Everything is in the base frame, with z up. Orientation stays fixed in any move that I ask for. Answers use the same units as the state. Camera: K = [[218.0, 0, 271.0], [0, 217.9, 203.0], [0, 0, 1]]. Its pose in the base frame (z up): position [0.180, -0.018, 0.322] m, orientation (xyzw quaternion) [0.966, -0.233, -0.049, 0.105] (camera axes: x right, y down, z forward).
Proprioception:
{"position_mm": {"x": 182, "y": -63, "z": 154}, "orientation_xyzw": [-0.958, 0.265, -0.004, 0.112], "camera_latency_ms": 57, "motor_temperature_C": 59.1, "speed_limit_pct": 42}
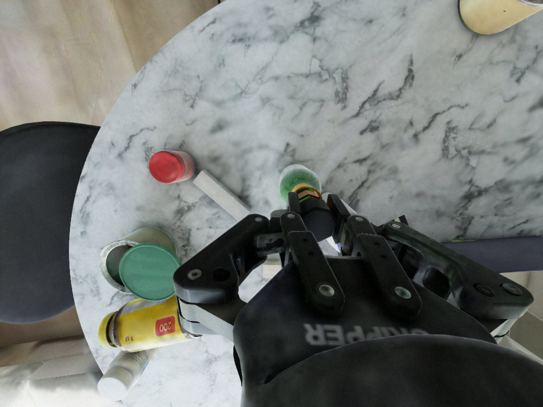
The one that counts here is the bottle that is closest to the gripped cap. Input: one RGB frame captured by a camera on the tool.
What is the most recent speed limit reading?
42%
